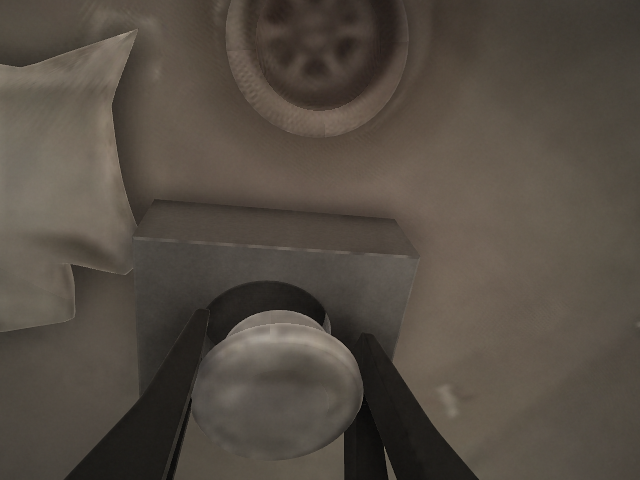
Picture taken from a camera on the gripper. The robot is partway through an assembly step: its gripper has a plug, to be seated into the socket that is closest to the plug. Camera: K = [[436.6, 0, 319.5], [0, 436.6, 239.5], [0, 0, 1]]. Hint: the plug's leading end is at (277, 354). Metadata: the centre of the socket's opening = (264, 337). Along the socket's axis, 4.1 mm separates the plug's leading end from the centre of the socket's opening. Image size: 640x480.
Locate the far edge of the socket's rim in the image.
(266, 388)
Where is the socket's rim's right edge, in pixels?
(331, 333)
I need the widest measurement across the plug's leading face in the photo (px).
111
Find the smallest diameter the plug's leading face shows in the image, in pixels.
85
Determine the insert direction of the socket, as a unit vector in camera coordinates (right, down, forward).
[-0.12, -0.44, 0.89]
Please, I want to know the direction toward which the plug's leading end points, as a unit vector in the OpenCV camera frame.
[-0.11, -0.45, 0.88]
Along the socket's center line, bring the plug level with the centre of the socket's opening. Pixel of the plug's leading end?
(276, 345)
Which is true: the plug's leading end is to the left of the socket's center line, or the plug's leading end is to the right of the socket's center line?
Right
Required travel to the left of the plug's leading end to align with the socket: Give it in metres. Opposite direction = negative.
0.0032
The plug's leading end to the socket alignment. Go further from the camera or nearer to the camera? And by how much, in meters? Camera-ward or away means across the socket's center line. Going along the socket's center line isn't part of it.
0.0028 m nearer
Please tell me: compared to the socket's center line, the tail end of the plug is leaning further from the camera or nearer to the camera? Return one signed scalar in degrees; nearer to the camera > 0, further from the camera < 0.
-1
